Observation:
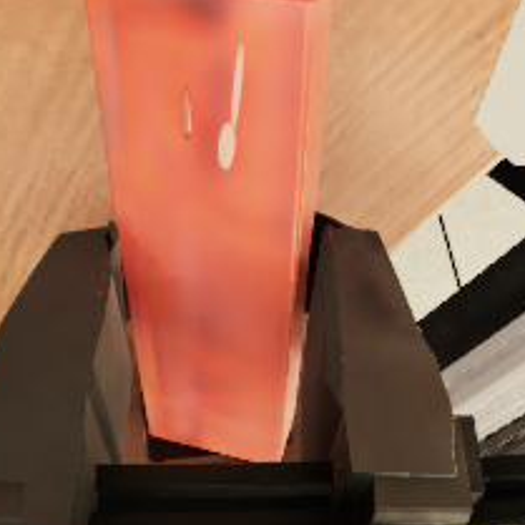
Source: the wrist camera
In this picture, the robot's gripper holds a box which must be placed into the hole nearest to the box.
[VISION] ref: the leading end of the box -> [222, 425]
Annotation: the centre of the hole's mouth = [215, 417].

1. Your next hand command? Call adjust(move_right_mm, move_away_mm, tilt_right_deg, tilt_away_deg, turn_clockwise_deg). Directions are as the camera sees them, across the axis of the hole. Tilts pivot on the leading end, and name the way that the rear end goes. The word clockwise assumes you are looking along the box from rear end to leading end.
adjust(-1.6, 2.7, 0, -7, -25)
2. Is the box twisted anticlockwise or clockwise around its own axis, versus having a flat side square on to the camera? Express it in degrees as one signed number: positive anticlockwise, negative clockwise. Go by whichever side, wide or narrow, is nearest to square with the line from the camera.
-16
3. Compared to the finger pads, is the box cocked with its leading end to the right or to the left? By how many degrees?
2 degrees left
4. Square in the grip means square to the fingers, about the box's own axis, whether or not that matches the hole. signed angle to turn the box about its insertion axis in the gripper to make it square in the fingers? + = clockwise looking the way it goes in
-18°
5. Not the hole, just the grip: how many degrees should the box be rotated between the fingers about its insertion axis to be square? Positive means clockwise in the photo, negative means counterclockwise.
-18°
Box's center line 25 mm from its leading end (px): [223, 347]
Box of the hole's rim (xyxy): [139, 374, 293, 463]
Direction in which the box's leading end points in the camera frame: [0.01, 0.61, 0.80]
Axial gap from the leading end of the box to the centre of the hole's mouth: 1.4 mm
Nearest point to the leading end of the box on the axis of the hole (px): [215, 414]
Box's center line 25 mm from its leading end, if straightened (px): [224, 359]
